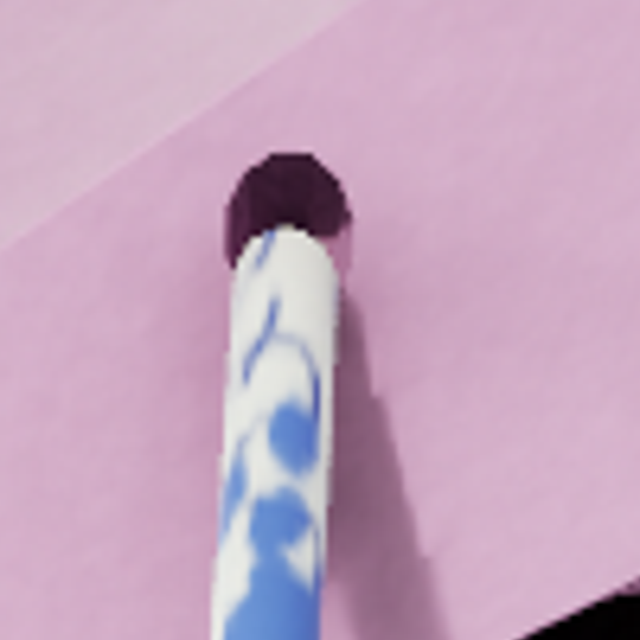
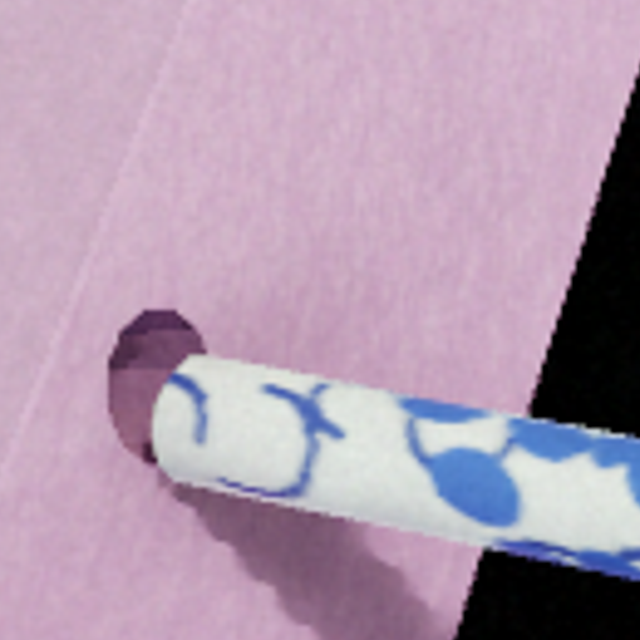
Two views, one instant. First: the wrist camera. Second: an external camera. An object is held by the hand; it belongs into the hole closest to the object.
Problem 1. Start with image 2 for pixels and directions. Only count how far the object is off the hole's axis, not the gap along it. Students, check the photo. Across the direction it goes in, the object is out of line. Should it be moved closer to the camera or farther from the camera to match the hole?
Closer
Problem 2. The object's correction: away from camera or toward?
Toward the camera.
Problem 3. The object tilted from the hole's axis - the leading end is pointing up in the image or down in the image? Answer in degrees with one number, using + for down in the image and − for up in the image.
-11
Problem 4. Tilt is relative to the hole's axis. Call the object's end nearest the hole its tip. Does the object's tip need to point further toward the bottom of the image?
Yes
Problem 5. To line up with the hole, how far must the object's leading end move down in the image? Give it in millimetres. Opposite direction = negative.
-2
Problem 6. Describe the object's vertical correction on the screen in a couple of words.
Move it up
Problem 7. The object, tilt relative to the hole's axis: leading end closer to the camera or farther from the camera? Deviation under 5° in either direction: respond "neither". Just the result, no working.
closer
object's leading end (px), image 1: (286, 278)
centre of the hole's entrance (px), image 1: (289, 237)
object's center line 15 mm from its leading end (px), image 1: (276, 454)
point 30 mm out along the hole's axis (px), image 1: (270, 486)
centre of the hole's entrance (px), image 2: (160, 386)
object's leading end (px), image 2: (181, 416)
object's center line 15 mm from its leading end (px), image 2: (403, 461)
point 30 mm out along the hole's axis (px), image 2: (588, 369)
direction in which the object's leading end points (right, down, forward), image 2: [-0.86, -0.08, 0.50]
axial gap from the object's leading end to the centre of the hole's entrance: 1 mm
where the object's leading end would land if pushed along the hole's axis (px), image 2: (171, 416)
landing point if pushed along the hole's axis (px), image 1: (286, 273)
